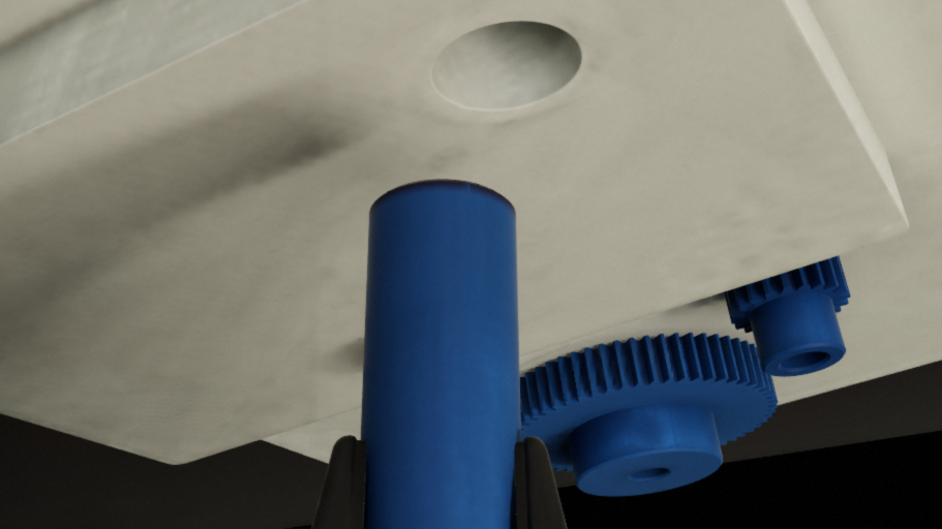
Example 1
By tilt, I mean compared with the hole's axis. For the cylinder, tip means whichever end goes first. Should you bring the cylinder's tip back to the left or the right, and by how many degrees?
The left, 7°

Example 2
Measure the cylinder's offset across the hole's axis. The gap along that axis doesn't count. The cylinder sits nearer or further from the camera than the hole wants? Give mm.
Nearer, 0.9 mm.

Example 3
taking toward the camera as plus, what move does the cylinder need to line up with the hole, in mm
-0.9 mm

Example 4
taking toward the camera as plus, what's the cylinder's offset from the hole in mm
+0.9 mm

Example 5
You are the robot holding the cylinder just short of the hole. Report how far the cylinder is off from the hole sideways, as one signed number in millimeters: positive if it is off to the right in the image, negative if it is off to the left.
-9.4 mm
